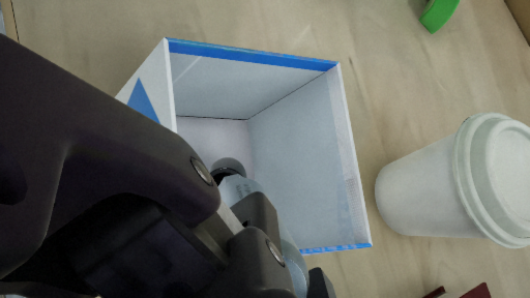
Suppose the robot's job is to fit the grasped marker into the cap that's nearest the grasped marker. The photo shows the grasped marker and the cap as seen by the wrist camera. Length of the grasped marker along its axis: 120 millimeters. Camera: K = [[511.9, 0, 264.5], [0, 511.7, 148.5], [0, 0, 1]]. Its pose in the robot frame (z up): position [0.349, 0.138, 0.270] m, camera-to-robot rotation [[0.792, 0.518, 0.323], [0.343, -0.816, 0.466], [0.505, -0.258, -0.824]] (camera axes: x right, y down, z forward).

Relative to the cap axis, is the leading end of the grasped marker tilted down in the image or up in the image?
down
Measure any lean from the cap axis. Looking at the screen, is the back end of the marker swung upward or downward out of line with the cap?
upward
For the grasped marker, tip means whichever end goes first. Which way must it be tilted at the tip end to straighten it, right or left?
right
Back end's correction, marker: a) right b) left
b
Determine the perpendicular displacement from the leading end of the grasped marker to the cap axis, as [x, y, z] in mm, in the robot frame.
[-2.2, -5.0, -4.2]
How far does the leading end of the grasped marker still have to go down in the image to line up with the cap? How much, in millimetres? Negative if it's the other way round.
4
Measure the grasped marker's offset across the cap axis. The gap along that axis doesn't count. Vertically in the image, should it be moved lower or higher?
Lower
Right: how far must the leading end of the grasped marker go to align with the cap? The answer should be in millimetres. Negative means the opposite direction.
-6
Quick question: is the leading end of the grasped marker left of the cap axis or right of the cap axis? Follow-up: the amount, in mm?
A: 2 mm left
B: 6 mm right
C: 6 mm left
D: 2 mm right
B
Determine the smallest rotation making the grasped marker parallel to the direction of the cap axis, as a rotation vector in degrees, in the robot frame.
[5, -2, 0]
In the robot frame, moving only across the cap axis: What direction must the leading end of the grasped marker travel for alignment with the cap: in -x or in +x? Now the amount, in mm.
2 mm -x
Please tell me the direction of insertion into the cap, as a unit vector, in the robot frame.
[0.21, 0.58, -0.79]
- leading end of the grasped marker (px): [235, 191]
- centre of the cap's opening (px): [224, 190]
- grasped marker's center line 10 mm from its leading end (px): [236, 196]
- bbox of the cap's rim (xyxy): [206, 172, 242, 207]
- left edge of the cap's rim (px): [206, 190]
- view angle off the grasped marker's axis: 11 degrees
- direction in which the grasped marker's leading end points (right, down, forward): [-0.11, -0.11, 0.99]
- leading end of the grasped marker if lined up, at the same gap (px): [222, 200]
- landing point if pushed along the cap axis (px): [236, 181]
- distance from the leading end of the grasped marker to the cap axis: 7 mm
